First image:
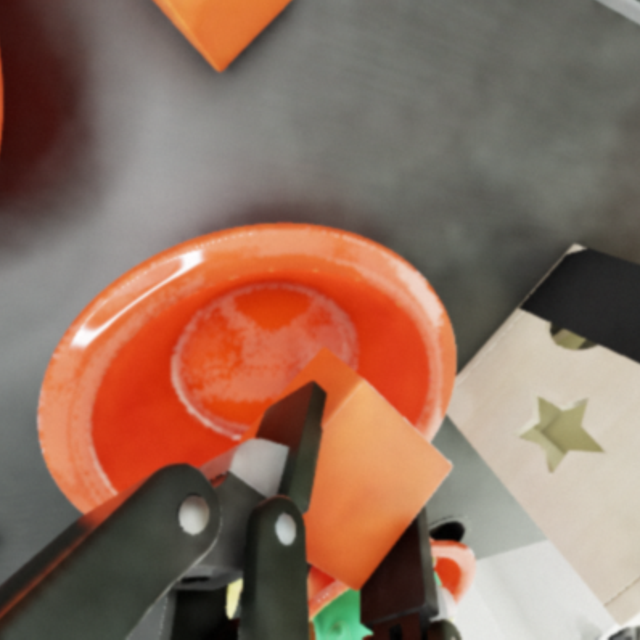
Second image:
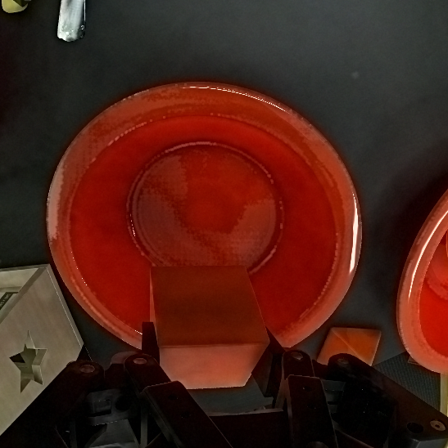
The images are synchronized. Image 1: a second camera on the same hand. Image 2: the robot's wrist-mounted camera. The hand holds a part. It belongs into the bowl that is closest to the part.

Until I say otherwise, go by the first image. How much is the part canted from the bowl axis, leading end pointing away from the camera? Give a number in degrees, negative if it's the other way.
19
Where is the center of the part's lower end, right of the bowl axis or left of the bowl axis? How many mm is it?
right, 13.1 mm
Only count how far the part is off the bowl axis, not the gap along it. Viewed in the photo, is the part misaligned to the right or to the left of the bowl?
Right
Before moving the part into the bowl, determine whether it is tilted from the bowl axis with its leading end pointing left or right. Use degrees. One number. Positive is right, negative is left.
-7
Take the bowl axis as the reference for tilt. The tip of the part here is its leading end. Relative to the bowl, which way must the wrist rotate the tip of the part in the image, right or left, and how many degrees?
Right, 7 degrees
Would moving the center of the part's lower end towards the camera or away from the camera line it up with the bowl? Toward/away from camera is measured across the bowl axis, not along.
away
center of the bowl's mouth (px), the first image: (290, 426)
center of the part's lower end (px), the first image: (322, 424)
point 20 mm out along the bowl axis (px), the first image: (299, 462)
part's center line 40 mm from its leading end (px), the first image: (364, 477)
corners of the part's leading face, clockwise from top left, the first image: (323, 344), (393, 412), (320, 499), (238, 438)
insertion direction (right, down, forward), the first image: [-0.31, -0.46, 0.83]
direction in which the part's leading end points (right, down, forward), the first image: [-0.36, -0.12, 0.93]
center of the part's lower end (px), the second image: (193, 294)
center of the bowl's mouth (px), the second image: (196, 256)
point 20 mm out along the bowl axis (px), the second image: (192, 276)
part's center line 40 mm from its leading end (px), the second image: (201, 362)
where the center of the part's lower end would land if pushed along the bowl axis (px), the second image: (196, 279)
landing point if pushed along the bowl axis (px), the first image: (314, 402)
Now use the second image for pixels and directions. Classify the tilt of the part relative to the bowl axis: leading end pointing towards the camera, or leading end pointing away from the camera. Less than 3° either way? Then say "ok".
towards
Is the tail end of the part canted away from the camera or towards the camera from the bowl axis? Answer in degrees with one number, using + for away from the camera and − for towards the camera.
15
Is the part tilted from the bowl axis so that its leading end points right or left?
left
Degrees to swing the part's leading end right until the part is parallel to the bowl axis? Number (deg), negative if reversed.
14
